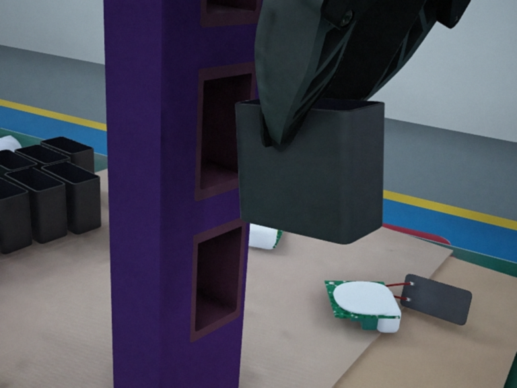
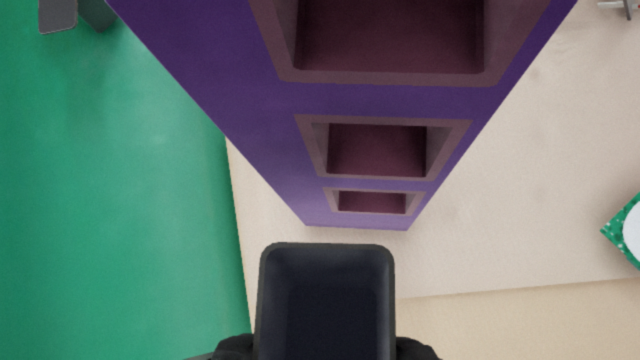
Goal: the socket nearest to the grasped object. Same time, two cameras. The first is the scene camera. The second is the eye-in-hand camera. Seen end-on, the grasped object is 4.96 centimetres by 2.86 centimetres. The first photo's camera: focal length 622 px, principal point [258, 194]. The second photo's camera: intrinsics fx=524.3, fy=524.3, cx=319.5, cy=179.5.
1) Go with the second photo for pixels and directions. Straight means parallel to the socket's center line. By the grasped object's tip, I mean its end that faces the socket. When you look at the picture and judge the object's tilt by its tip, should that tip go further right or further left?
The tip should go further right.

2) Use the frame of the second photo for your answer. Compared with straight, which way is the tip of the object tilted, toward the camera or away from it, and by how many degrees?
Away from the camera, 9°

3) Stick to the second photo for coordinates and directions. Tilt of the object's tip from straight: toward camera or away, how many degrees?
Away, 9°

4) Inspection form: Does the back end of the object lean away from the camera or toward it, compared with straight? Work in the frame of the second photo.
The back end leans 9° toward the camera.

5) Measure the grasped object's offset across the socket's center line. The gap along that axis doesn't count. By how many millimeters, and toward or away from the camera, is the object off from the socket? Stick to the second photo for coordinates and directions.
2.0 mm away from the camera.

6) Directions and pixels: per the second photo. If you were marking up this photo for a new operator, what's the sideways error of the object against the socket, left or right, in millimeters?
Left, 10.9 mm

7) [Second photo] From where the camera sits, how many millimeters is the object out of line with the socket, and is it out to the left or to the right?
10.9 mm, to the left

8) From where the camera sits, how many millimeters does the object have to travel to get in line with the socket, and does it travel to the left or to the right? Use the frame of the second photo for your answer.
10.9 mm, to the right
